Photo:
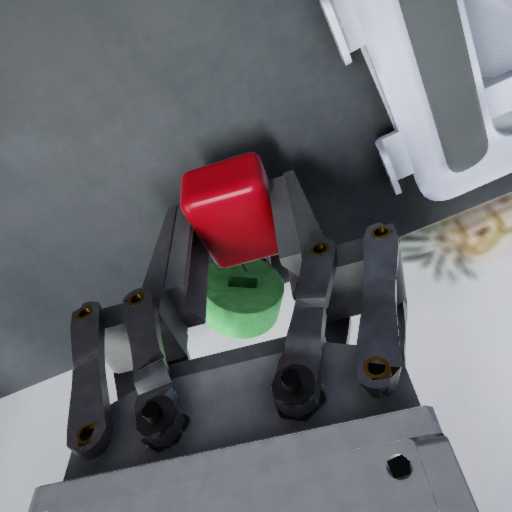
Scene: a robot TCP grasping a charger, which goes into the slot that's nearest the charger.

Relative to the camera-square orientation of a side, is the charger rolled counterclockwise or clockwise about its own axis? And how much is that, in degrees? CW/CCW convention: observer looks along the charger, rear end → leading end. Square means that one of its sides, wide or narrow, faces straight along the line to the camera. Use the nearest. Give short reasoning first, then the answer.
Across its leading end, its midline runs from x=244, y=267 to x=271, y=261
Square to the camera, that would run from x=245, y=270 to x=270, y=258
So it's rolled about 16° clockwise
Answer: 16° clockwise
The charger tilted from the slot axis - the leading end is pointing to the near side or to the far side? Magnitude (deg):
15° to the far side
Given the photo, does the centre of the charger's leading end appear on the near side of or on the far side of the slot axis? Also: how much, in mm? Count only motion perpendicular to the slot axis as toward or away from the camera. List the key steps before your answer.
Leading end at x=257, y=264, slot at x=242, y=282
Gap along the axis ≈ 11.2 mm
Pushed straight in, it lands at x=255, y=279
Its miss has a component of 4.3 px to the far side
Scale that way ≈ 1.31 px/mm
Offset = 4.3 / 1.31 = 3.3 mm
Answer: 3.3 mm to the far side
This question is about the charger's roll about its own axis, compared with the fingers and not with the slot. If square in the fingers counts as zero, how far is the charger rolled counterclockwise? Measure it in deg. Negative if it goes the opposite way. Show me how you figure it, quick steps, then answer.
Across its leading end, its midline runs from x=244, y=267 to x=271, y=261
Square in the fingers, that would run from x=245, y=268 to x=271, y=260
So it's rolled about 2° clockwise
Answer: -2
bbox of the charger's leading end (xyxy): [244, 256, 271, 272]
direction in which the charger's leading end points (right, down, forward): [0.29, 0.57, 0.77]
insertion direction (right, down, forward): [-0.12, 0.75, 0.65]
